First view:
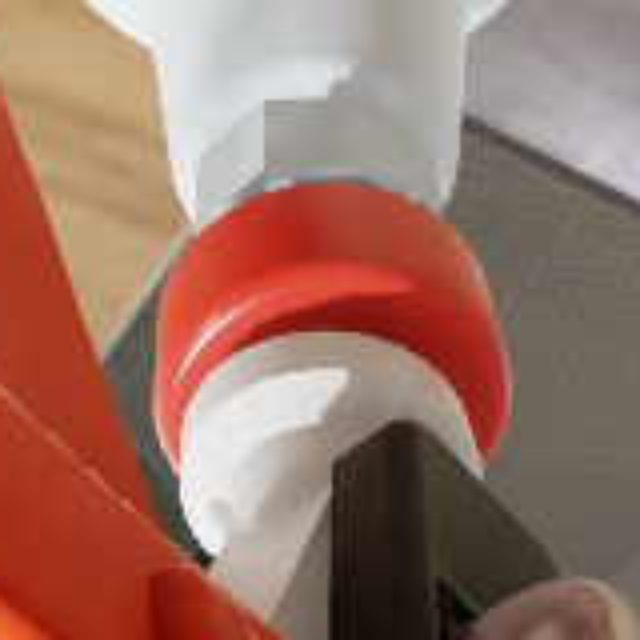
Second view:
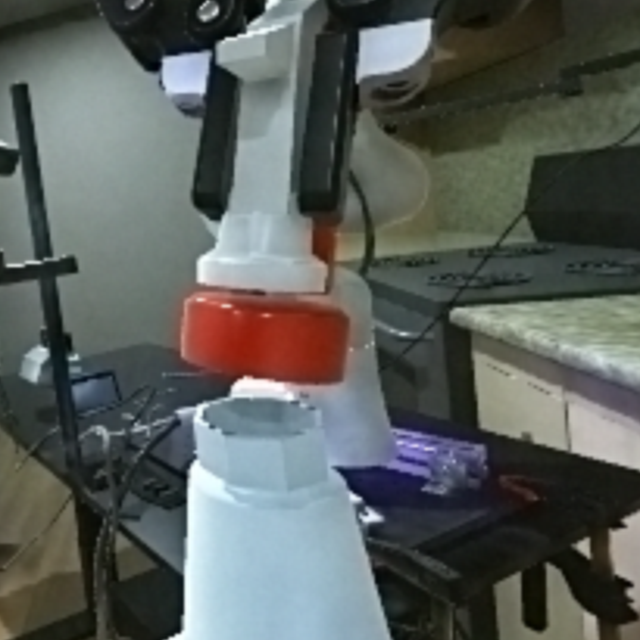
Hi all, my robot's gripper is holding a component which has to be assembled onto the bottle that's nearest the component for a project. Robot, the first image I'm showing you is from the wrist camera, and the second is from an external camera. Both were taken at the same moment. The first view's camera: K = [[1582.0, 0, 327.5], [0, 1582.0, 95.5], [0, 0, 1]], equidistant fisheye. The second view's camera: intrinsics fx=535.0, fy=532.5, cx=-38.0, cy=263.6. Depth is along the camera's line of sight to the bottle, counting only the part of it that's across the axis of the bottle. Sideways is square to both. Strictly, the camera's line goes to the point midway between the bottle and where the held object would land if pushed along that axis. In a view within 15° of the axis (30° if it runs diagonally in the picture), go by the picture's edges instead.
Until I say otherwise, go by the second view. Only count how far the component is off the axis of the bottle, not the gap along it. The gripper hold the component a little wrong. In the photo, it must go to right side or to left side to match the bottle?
Left side
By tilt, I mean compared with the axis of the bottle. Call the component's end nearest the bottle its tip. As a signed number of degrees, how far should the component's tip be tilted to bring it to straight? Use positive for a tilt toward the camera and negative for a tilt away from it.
-6°
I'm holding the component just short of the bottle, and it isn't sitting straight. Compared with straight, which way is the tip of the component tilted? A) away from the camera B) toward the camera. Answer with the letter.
B
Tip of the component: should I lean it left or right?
Right.
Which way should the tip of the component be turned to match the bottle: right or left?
Right
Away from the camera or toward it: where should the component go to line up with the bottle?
Toward it
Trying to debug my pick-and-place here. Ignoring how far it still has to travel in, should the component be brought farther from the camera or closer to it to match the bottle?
Closer
